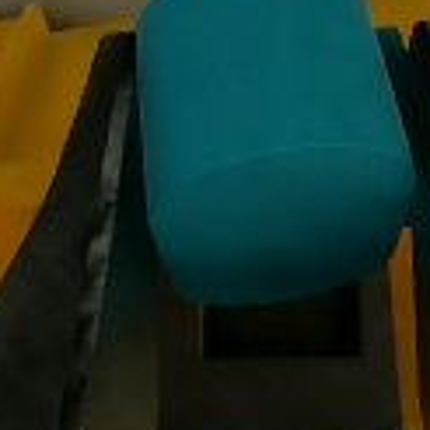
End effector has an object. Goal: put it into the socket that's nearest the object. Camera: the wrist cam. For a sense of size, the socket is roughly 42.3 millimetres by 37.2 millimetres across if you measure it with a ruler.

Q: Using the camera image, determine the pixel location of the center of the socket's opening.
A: (278, 280)
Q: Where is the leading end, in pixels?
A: (271, 219)
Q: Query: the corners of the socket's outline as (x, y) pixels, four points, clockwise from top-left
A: (201, 212), (353, 209), (363, 355), (197, 357)
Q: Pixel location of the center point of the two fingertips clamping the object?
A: (279, 72)
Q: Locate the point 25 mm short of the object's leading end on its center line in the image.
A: (269, 165)
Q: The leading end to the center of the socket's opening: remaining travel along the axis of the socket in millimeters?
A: Can't tell exactly from nearly end-on: roughly 53 to 78 mm. A side view would settle it.
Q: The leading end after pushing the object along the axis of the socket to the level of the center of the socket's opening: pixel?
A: (278, 287)
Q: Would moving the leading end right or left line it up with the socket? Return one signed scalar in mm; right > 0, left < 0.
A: 0.1
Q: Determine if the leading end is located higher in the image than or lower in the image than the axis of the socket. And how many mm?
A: Lower, 1.8 mm
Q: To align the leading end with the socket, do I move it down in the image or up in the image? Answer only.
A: Up
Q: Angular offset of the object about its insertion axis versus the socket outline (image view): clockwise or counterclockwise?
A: counterclockwise
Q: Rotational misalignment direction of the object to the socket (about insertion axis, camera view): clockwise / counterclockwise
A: counterclockwise
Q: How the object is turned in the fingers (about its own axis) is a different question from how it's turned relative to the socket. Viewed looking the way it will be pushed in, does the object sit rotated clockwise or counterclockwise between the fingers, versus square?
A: counterclockwise
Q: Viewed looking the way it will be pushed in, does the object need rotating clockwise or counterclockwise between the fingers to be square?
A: clockwise
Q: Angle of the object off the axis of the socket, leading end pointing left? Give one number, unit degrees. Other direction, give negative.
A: 1
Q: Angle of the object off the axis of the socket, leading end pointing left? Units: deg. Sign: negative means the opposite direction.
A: 1
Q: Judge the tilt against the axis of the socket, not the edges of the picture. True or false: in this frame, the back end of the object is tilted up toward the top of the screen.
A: True
